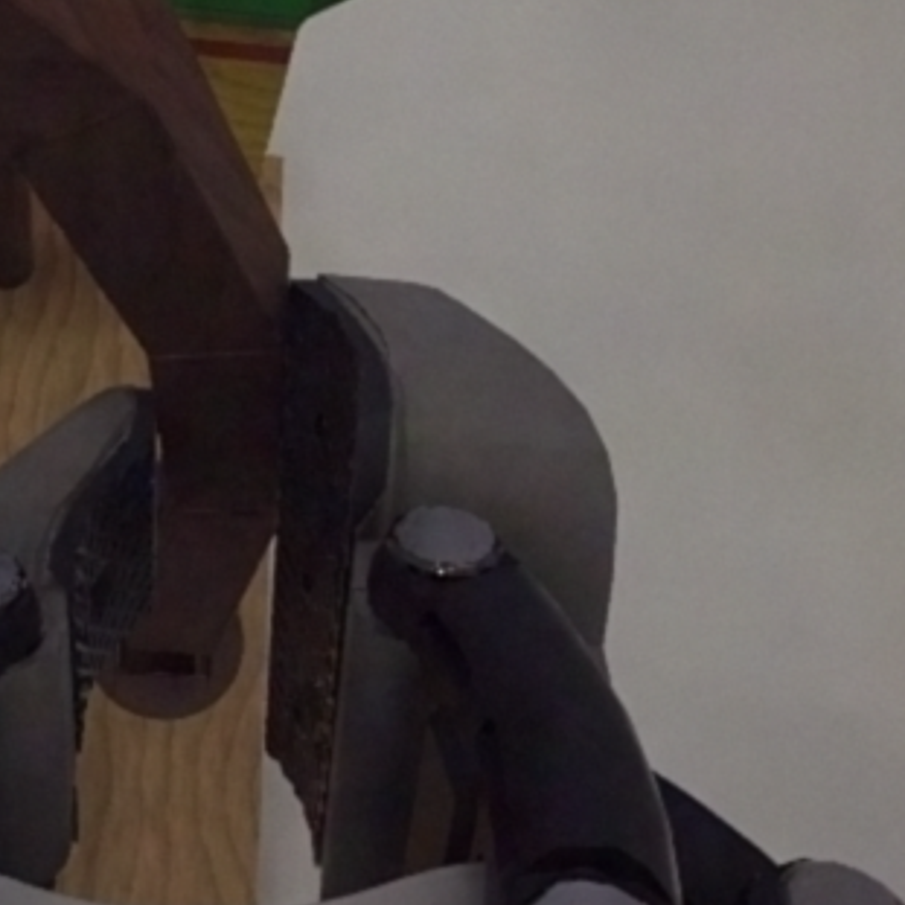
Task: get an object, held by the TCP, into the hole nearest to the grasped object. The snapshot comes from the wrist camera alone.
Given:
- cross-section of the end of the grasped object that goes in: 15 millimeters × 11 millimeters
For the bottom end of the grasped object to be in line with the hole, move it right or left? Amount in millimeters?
Left, 0.6 mm

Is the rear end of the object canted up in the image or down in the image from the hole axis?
Up

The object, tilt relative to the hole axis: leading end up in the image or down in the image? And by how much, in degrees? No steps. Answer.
Down, 4°

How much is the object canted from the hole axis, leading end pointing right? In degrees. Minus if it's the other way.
-1

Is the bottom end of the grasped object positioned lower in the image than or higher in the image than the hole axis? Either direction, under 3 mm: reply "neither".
neither

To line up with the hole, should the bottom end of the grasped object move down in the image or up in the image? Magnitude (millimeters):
Down, 1.4 mm
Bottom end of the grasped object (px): (169, 627)
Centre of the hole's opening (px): (164, 640)
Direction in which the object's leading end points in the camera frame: [-0.10, 0.35, 0.93]

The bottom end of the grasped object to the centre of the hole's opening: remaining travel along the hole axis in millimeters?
Unclear from nearly end-on: roughly 0 to 15 mm. A side view would help.
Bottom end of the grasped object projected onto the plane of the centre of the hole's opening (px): (167, 632)
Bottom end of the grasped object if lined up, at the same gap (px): (165, 635)
